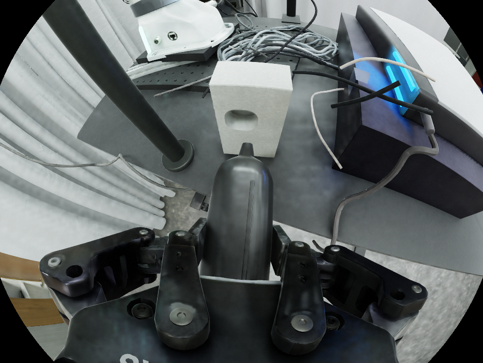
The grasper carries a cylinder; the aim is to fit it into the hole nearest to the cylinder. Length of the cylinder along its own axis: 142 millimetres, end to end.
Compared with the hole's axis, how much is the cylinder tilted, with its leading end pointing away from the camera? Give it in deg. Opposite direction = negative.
3
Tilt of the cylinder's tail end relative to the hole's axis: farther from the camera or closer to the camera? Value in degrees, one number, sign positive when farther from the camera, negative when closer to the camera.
-3
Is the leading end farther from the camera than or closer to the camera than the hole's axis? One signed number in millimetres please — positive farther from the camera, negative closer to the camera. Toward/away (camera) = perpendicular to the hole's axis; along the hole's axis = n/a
-2.6
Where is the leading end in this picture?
(247, 145)
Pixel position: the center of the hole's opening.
(241, 120)
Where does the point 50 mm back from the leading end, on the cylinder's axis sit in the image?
(242, 200)
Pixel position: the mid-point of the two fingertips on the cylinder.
(238, 233)
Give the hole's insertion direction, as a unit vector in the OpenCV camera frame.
[0.11, -0.93, 0.35]
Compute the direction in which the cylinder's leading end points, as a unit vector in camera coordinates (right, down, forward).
[0.09, -0.91, 0.39]
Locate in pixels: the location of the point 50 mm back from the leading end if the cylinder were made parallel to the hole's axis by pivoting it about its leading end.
(241, 201)
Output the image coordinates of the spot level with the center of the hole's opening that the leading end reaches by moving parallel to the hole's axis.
(250, 120)
